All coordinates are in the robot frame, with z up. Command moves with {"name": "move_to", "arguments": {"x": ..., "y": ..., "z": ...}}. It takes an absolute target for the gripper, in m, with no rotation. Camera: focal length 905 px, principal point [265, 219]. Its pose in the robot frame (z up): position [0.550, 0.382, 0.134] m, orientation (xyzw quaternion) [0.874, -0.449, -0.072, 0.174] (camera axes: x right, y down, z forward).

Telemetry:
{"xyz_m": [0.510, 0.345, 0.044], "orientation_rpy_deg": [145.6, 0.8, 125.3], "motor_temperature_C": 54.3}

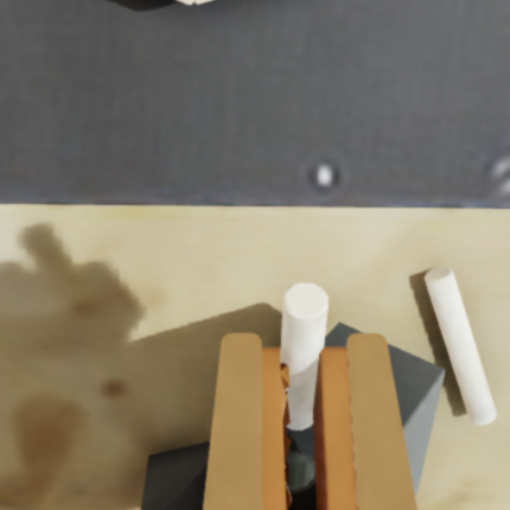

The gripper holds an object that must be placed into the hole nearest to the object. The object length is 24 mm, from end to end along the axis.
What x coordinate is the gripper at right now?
0.510 m
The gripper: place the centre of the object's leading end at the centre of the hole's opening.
{"name": "move_to", "arguments": {"x": 0.503, "y": 0.341, "z": 0.045}}
